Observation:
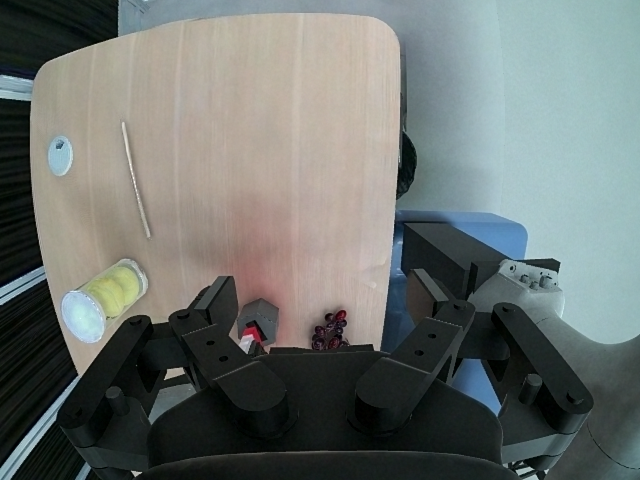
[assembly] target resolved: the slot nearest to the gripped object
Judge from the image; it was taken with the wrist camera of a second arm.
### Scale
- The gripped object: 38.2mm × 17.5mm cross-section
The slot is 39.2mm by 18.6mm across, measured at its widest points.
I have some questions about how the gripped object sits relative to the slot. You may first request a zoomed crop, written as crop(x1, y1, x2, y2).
crop(210, 280, 310, 380)
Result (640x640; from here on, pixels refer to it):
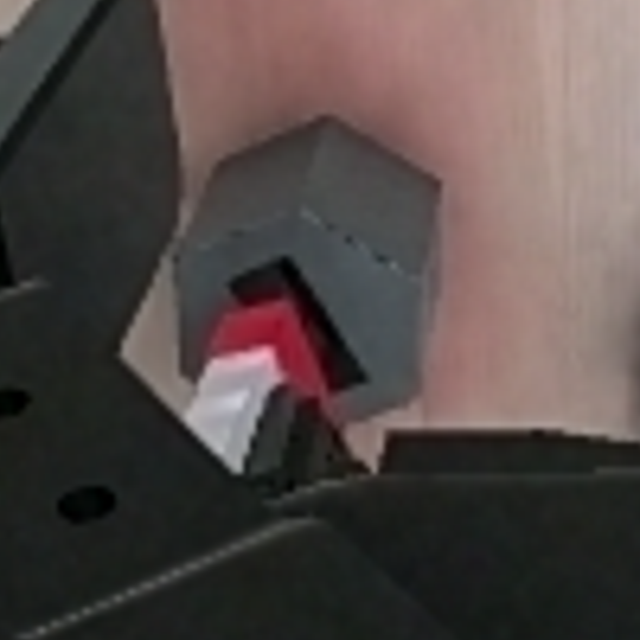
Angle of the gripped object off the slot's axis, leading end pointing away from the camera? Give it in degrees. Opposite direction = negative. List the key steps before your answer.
If it were straight, the gripped object would be seen about 35° from end-on
It's seen about 32° from end-on
Its back end leans 35 - 32 = 3° towards the camera, so its leading end points away from the camera
=> 3
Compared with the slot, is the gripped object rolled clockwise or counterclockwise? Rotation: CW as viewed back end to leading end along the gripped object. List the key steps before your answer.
Across its leading end, its midline runs from [252, 382] to [320, 367]
Matched to the slot, that would run from [254, 387] to [318, 362]
So it's rolled about 8° clockwise
=> clockwise
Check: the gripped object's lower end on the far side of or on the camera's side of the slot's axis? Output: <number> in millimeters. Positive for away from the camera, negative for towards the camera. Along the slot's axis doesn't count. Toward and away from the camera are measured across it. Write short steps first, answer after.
Leading end at [286, 375], slot at [297, 331]
Gap along the axis ≈ 14.7 mm
Pushed straight in, it lands at [296, 341]
Its miss has a component of 10.0 px away from the camera
Scale that way ≈ 3.41 px/mm
Offset = 10.0 / 3.41 = 2.9 mm
=> 2.9
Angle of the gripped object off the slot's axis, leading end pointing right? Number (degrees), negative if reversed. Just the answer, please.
3
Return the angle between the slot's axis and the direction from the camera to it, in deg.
34°
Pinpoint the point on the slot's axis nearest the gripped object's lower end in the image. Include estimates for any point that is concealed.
[287, 364]
